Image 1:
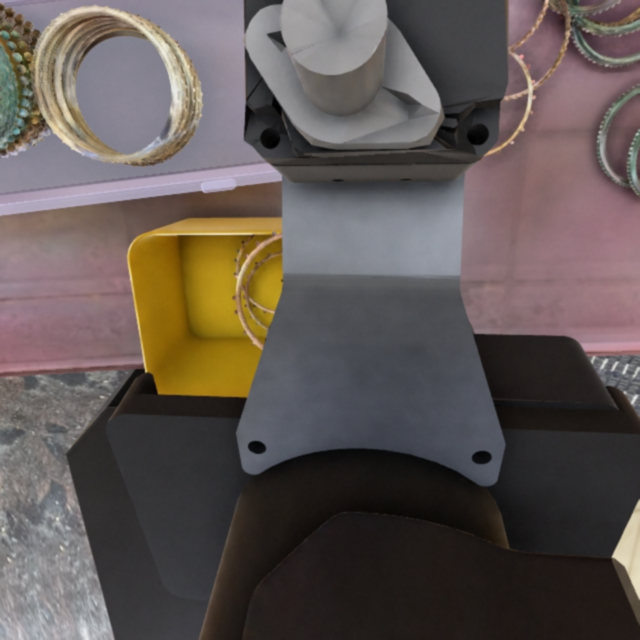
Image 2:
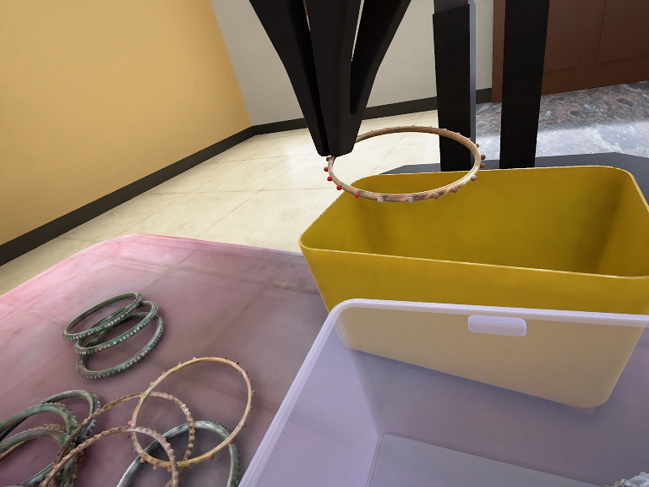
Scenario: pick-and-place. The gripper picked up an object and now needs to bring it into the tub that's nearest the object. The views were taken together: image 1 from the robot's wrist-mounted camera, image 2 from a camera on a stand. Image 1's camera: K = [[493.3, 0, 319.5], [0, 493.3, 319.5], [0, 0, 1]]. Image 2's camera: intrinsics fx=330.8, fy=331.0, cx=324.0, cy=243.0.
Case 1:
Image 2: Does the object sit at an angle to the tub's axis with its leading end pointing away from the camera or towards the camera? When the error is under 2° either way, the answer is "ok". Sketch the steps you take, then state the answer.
If it were straight, the object would be seen about 72° from end-on
It's seen about 62° from end-on
Its rear end leans 72 - 62 = 10° towards the camera, so its leading end points away from the camera
Answer: away
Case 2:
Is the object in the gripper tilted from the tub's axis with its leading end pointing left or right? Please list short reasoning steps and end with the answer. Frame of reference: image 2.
Leading end at (400, 161)
10 mm back along its center line: (400, 136)
If it were straight, that would be at (397, 134)
The difference has a component of 3.5 px right
At about 2.87 px/mm, that's 3.5 / 2.87 = 1.2 mm
Its rear end leans asin(1.2 / 10) = 7° that way, so its leading end points left
Answer: left
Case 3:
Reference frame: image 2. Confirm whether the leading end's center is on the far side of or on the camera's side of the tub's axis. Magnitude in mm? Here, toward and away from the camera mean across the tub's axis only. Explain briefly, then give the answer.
Image 2: leading end at (400, 161), tub at (454, 207)
Image 1: leading end at (304, 299), tub at (273, 319)
Let g be the gap along the axis, d the offset away from image 2's camera, and s the offset to the right in image 2
s ≈ -19.2 mm
In image 2 it looks 18.7 mm out along the axis: 0.89 g + 0.45 d + 0.03 s = 18.7
In image 1 it looks -10.1 mm out along the axis: 0.36 g + 0.83 d + 0.43 s = -10.1
Solving: g = 29.2 mm, d = -14.9 mm
Answer: camera's side, 14.9 mm
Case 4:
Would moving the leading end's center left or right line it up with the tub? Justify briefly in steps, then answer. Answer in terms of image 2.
Leading end at (400, 161), tub at (454, 207)
Gap along the axis ≈ 29.2 mm
Pushed straight in, it lands at (408, 228)
Its miss has a component of 47.1 px left
Scale that way ≈ 2.45 px/mm
Offset = 47.1 / 2.45 = 19.2 mm
Answer: right
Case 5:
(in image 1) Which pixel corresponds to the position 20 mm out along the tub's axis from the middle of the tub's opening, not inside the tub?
(270, 335)
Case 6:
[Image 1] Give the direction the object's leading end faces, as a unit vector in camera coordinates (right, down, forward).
[0.13, -0.24, 0.96]
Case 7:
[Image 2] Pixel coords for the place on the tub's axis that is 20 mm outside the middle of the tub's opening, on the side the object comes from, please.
(452, 164)
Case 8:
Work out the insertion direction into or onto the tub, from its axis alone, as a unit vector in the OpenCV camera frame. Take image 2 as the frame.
[0.23, 0.84, 0.49]
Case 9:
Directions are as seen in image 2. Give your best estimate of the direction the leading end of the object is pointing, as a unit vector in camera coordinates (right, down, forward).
[0.14, 0.75, 0.64]
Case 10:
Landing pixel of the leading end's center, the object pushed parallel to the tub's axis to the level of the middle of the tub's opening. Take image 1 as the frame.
(304, 279)
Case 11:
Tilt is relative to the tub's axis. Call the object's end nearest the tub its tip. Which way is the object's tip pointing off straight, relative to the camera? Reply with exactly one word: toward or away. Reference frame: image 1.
away
